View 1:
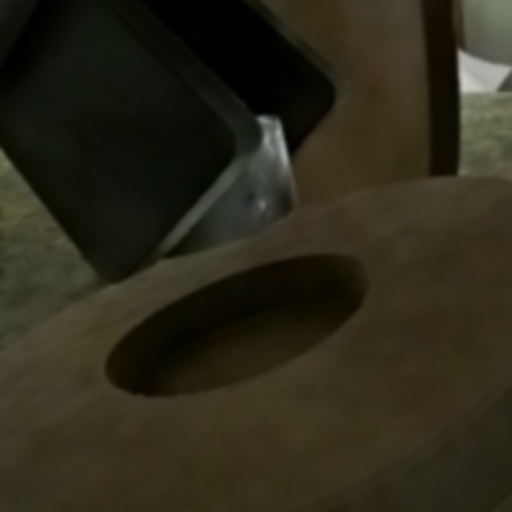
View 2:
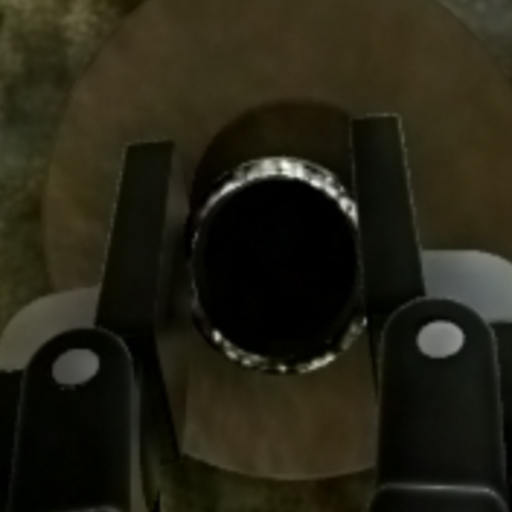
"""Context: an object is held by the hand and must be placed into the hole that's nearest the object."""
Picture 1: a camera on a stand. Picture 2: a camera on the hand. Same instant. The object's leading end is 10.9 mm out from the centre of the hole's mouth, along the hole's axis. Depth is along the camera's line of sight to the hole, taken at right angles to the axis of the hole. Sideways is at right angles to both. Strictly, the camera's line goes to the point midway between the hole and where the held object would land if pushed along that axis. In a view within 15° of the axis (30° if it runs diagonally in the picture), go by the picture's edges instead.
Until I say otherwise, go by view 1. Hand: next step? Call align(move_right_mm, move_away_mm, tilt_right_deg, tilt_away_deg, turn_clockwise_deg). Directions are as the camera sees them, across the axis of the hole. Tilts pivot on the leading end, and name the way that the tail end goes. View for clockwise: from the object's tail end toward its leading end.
align(2.1, -5.7, -9, -4, 0)
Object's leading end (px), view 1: (187, 232)
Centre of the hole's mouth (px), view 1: (236, 318)
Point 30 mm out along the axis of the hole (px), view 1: (148, 82)
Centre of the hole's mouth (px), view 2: (295, 206)
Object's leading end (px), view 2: (281, 255)
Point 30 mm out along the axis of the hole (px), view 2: (316, 243)
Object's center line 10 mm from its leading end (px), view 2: (276, 264)
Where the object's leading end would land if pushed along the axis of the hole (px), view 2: (275, 241)
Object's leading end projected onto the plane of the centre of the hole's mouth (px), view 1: (214, 309)
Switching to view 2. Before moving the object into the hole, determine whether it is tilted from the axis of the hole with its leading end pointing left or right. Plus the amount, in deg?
8° right
